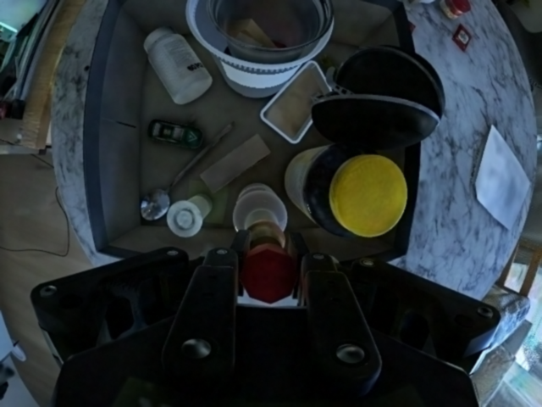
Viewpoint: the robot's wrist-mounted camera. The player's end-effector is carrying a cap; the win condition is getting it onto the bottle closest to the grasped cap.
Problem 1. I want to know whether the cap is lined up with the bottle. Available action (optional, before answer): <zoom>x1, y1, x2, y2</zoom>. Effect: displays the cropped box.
<zoom>240, 210, 340, 310</zoom>
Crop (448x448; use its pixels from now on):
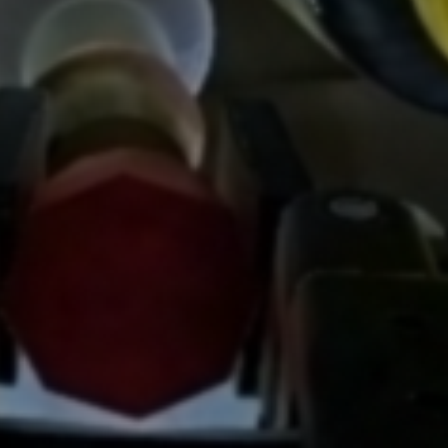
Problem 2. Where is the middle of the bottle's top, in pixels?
(118, 186)
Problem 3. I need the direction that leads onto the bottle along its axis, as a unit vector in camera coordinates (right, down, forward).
[-0.08, -0.16, 0.98]
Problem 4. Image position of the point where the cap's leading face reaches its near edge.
(111, 149)
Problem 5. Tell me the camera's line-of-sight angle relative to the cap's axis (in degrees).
15.6°
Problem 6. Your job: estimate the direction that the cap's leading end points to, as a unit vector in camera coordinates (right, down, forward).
[-0.02, -0.01, 1.00]
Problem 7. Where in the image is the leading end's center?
(130, 258)
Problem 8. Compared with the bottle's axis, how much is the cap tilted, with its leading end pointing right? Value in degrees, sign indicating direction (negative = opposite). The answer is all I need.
2.0
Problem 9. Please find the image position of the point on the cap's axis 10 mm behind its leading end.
(131, 286)
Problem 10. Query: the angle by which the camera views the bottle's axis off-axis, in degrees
20.8°
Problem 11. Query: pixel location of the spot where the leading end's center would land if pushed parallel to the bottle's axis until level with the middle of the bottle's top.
(117, 189)
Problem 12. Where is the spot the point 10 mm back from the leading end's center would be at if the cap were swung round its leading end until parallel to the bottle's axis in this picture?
(137, 300)
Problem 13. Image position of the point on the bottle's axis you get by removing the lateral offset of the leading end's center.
(130, 254)
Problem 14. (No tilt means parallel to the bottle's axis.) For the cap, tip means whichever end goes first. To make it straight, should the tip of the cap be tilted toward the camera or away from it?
The tip should be tilted 9.1° toward the camera.
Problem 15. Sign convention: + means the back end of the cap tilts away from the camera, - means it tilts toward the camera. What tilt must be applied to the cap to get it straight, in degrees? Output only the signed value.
+9.1
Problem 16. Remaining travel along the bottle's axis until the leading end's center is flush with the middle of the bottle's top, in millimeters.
20.7 mm
